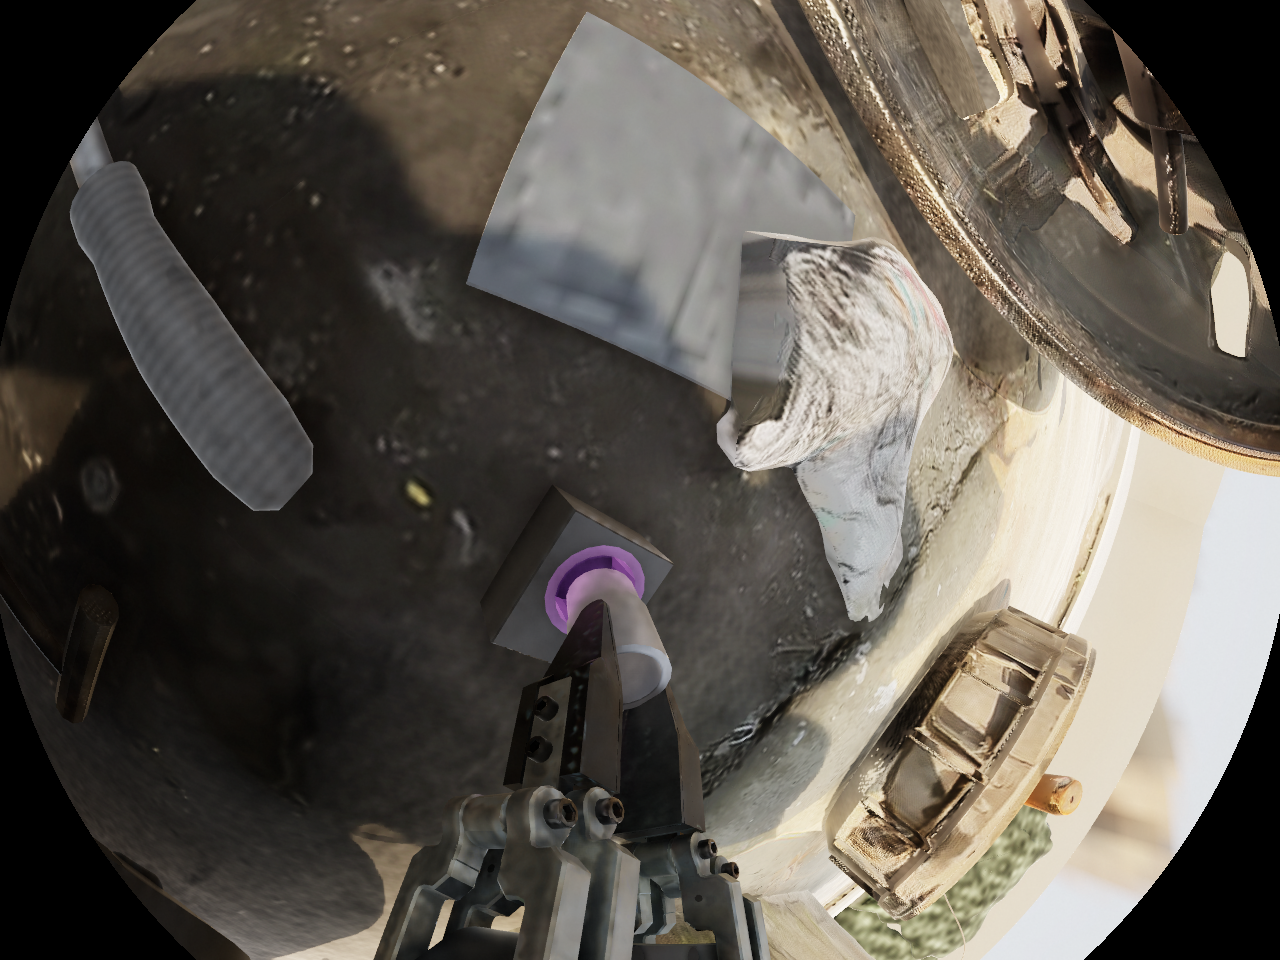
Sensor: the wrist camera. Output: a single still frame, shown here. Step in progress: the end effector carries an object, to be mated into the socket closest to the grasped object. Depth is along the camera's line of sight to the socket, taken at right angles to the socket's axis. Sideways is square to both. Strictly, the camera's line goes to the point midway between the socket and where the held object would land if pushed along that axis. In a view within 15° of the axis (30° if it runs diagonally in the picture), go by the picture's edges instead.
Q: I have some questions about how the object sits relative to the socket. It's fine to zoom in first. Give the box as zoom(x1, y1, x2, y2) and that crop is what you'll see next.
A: zoom(500, 480, 760, 740)
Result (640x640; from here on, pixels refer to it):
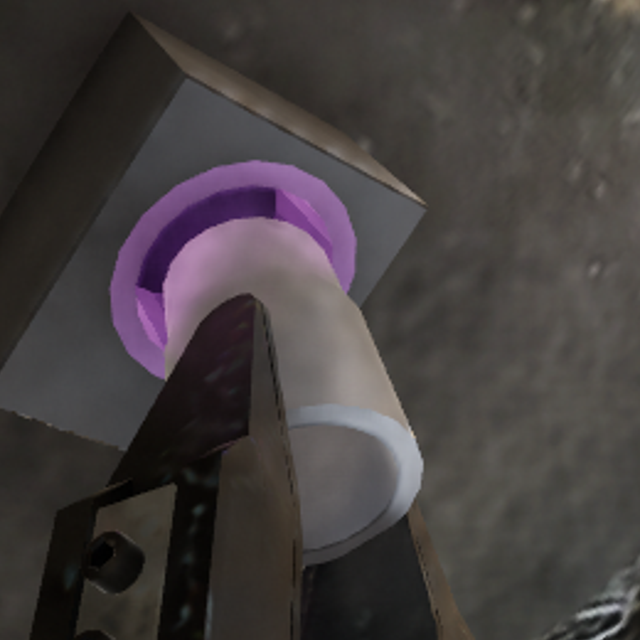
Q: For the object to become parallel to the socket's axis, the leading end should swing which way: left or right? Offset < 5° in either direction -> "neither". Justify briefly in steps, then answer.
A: Leading end at [247, 288]
30 mm back along its center line: [289, 433]
If it were straight, that would be at [339, 410]
The difference has a component of 52.8 px left
At about 8.34 px/mm, that's 52.8 / 8.34 = 6.3 mm
Its rear end leans asin(6.3 / 30) = 12° that way, so its leading end points right
Answer: left
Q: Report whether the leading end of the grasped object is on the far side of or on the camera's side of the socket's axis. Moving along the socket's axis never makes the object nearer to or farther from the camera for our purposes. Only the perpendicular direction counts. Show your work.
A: Leading end at [247, 288], socket at [237, 280]
Gap along the axis ≈ 6.9 mm
Pushed straight in, it lands at [230, 265]
Its miss has a component of 16.3 px towards the camera
Scale that way ≈ 5.48 px/mm
Offset = 16.3 / 5.48 = 3.0 mm
Answer: camera's side
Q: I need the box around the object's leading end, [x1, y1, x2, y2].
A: [163, 217, 331, 354]
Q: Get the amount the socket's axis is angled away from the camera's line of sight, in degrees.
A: 37°
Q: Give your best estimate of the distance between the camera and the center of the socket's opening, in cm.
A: 16.5 cm
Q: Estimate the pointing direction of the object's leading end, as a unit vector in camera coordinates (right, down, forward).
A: [-0.24, -0.36, 0.90]
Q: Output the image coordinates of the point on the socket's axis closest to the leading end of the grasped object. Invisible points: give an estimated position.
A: [254, 304]
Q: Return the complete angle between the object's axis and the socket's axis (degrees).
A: 12°
